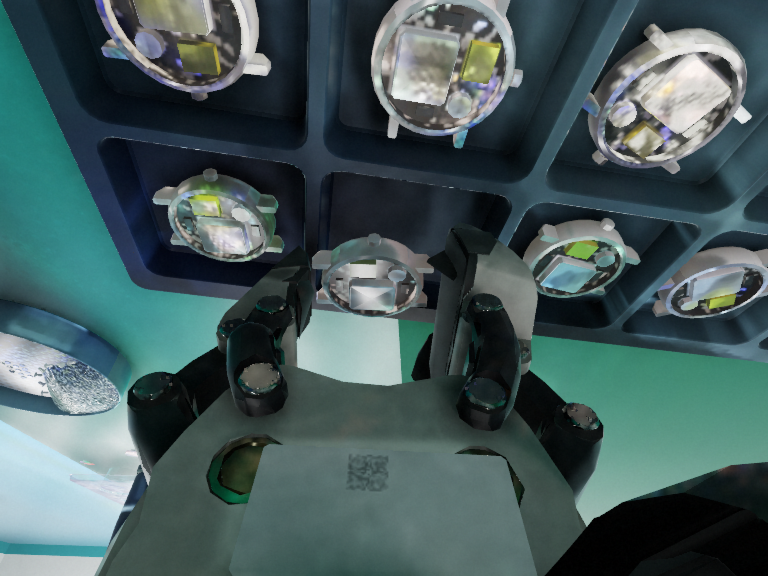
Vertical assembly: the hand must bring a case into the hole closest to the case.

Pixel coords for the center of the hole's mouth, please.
(403, 252)
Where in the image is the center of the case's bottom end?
(373, 269)
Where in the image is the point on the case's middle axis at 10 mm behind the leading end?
(372, 289)
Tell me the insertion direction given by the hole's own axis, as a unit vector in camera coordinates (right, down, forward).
[0.04, -0.78, 0.63]
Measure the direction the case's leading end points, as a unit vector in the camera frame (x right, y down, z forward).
[0.01, -0.78, 0.63]
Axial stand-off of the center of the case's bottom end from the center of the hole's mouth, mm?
2.6 mm
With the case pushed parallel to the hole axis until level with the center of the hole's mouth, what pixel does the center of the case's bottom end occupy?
(373, 263)
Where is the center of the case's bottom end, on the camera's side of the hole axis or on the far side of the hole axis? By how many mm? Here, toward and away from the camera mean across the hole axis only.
far side, 6.8 mm
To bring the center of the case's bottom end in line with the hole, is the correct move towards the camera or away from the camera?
towards
